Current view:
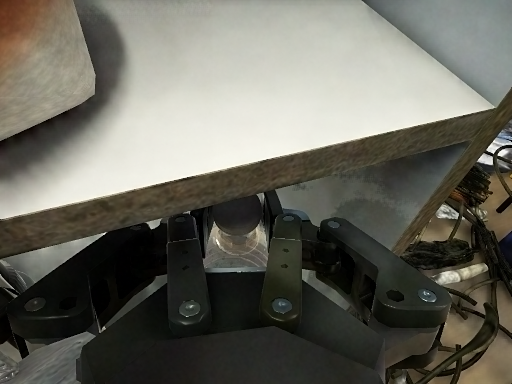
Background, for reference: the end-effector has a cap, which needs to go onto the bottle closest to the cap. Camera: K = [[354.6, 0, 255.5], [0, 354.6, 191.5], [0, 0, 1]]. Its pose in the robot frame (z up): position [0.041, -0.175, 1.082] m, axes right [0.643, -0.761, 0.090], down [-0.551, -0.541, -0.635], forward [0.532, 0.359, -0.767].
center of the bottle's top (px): (238, 227)
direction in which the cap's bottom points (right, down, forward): [-0.03, 0.43, 0.90]
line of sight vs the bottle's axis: 34°
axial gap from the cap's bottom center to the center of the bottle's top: 9.6 mm
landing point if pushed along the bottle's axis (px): (236, 223)
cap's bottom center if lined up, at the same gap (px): (239, 217)
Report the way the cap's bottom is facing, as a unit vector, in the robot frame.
[0.22, 0.11, -0.97]
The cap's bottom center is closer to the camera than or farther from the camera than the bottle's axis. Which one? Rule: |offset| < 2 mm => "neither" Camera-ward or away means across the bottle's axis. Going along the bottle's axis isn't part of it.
farther
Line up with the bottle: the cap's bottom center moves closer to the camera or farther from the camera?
closer
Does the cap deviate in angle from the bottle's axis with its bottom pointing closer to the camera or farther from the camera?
farther
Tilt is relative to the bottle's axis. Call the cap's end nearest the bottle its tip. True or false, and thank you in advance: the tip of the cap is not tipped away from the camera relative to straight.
False
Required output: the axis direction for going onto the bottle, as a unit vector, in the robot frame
[0.00, 0.00, -1.00]
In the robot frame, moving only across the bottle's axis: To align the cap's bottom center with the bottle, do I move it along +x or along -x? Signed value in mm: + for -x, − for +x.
1.3
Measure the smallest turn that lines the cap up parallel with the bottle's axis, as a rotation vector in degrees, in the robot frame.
[-6, 13, 0]
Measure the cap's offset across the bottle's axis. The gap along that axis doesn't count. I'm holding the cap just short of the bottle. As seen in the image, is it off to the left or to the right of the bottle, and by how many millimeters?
To the left, 1.2 mm
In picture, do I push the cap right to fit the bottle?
Yes
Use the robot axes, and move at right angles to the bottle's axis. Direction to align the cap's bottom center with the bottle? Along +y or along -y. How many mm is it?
2.6 mm -y
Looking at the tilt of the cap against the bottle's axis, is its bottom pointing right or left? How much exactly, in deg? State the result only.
3° right
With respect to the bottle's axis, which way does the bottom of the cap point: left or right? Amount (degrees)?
3° right
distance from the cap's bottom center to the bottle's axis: 2.9 mm
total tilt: 14°
